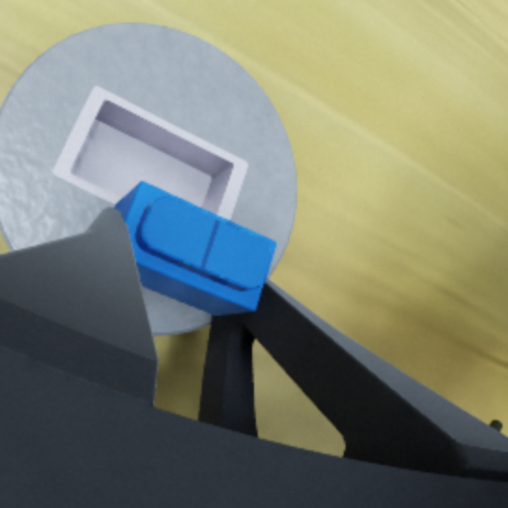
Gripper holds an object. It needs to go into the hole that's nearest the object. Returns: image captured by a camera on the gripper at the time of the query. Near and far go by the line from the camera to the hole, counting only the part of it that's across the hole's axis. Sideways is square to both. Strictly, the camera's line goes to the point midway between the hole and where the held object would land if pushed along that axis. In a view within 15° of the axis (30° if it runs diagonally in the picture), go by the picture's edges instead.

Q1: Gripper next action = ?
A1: Move the object 20.2 mm toward the top of the picture and 9.9 mm further from the camera. Then guide it straight in.
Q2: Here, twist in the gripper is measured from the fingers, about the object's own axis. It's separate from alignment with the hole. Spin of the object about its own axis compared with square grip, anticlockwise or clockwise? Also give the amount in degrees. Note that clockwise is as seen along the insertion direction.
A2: 0 degrees
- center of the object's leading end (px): (167, 260)
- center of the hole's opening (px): (156, 168)
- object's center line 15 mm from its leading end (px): (192, 250)
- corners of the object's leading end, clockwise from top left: (116, 201), (237, 255), (217, 316), (90, 264)
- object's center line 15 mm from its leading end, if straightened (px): (191, 253)
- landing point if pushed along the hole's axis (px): (162, 262)
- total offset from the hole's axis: 22.5 mm
